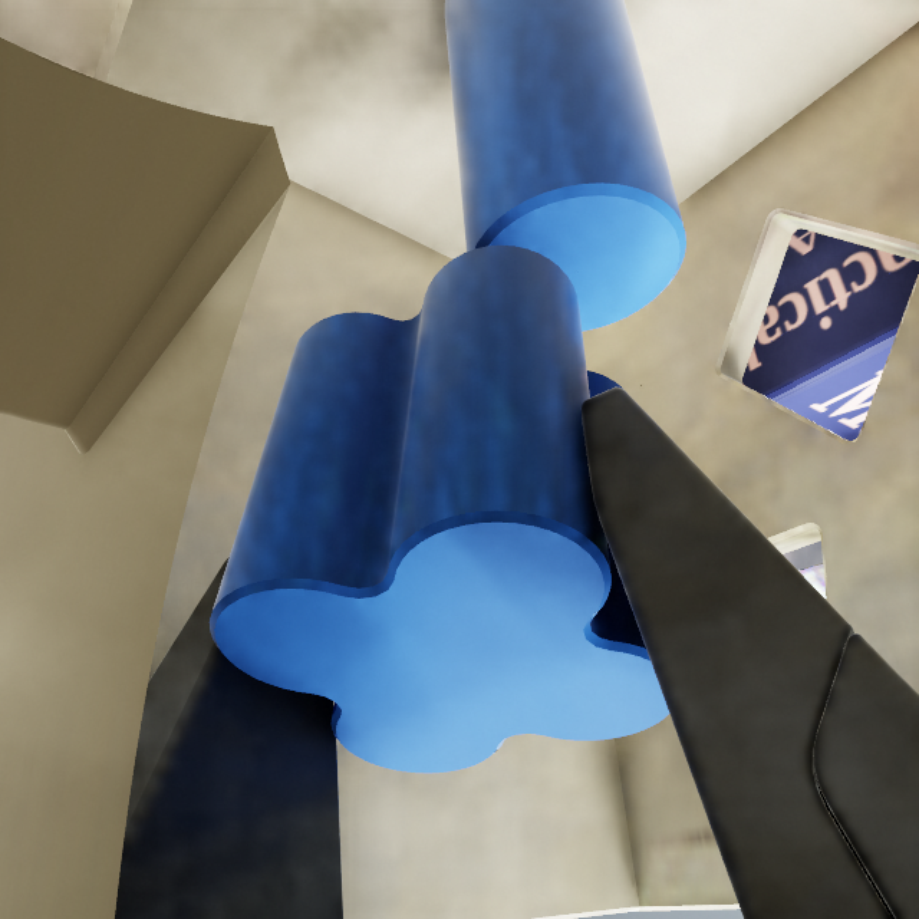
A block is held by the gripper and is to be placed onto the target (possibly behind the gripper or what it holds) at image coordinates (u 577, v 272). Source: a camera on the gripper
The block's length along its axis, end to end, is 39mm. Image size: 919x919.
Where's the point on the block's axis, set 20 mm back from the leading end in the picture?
(461, 514)

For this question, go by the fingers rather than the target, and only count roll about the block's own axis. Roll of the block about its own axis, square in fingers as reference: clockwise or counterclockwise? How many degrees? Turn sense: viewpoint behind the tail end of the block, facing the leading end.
1.2° clockwise

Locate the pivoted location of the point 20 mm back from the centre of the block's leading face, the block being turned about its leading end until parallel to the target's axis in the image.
(480, 543)

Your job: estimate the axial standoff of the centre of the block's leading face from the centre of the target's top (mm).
16.7

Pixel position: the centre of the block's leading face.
(467, 396)

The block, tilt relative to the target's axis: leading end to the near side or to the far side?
far side

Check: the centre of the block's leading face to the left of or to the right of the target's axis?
left

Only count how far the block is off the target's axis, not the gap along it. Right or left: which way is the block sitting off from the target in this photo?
left

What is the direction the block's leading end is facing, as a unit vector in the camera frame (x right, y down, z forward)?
[0.04, -0.70, 0.72]

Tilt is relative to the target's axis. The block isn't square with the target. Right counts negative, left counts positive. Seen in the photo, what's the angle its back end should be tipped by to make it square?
-3.3°

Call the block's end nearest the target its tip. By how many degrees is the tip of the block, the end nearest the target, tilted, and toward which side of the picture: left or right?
3.3° to the right

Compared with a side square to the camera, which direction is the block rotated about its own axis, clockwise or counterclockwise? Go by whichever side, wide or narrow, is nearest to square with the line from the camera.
counterclockwise
